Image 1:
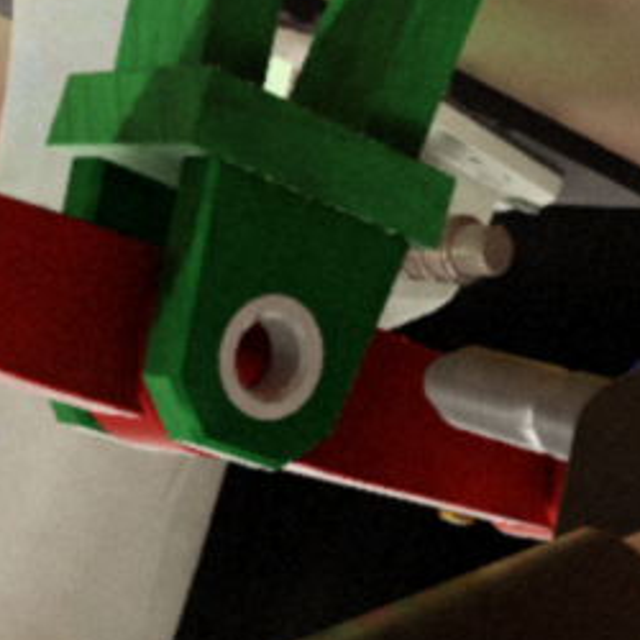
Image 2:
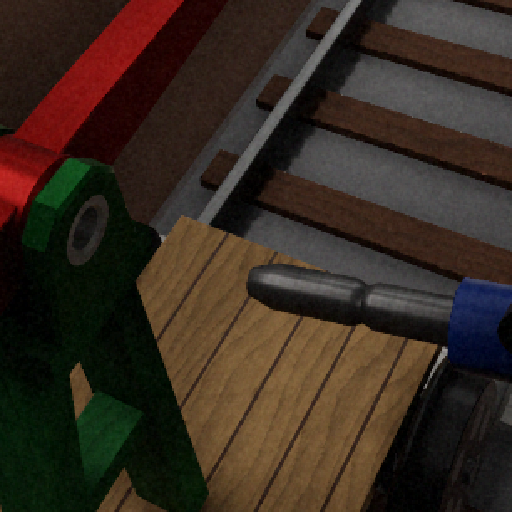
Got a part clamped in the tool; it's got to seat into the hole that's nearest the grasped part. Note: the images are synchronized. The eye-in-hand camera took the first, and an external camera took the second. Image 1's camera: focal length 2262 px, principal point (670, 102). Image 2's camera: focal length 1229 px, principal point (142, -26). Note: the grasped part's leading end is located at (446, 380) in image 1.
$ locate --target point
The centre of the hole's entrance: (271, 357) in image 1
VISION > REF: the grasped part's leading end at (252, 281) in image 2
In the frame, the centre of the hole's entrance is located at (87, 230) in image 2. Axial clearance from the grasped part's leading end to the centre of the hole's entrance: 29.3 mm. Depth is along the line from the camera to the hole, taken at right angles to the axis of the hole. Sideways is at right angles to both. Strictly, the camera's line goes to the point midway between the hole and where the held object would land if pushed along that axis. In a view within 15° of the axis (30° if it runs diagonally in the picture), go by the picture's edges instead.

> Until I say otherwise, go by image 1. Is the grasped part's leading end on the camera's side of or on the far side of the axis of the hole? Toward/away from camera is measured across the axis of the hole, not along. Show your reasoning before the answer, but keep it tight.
Image 1: leading end at (446, 380), hole at (271, 357)
Image 2: leading end at (252, 281), hole at (87, 230)
Let g be the gap along the axis, d the offset away from image 1's camera, and s the offset downward in image 1
s ≈ 0.7 mm
In image 1 it looks 15.1 mm out along the axis: 0.58 g + 0.82 d = 15.1
In image 2 it looks 26.3 mm out along the axis: 0.89 g - 0.15 d - 0.42 s = 26.3
Solving: g = 29.5 mm, d = -2.4 mm
Answer: Camera's side
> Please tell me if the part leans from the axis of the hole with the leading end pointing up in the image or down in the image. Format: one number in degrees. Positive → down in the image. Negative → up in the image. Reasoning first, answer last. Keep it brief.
Leading end at (446, 380)
10 mm back along its center line: (507, 397)
If it were straight, that would be at (522, 388)
The difference has a component of 11.0 px down in the image
At about 12.15 px/mm, that's 11.0 / 12.15 = 0.9 mm
Its rear end leans asin(0.9 / 10) = 5° that way, so its leading end points up in the image
Answer: -5
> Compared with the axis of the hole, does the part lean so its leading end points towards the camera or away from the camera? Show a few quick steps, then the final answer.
Leading end at (446, 380)
10 mm back along its center line: (507, 397)
If it were straight, that would be at (522, 388)
The difference has a component of 13.1 px towards the camera
At about 9.07 px/mm, that's 13.1 / 9.07 = 1.4 mm
Its rear end leans asin(1.4 / 10) = 8° that way, so its leading end points away from the camera
Answer: Away
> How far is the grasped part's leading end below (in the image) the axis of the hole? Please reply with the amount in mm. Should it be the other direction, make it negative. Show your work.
Leading end at (446, 380), hole at (271, 357)
Gap along the axis ≈ 29.3 mm
Pushed straight in, it lands at (251, 362)
Its miss has a component of 6.9 px down in the image
Scale that way ≈ 10.51 px/mm
Offset = 6.9 / 10.51 = 0.7 mm
Answer: 0.7
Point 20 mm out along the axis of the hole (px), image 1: (400, 369)
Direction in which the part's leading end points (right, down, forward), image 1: [-0.59, -0.04, 0.81]
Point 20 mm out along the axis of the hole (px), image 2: (193, 273)
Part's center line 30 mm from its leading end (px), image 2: (448, 321)
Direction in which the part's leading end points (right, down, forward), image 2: [-0.89, -0.08, 0.46]
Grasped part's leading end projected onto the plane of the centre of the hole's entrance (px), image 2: (93, 216)
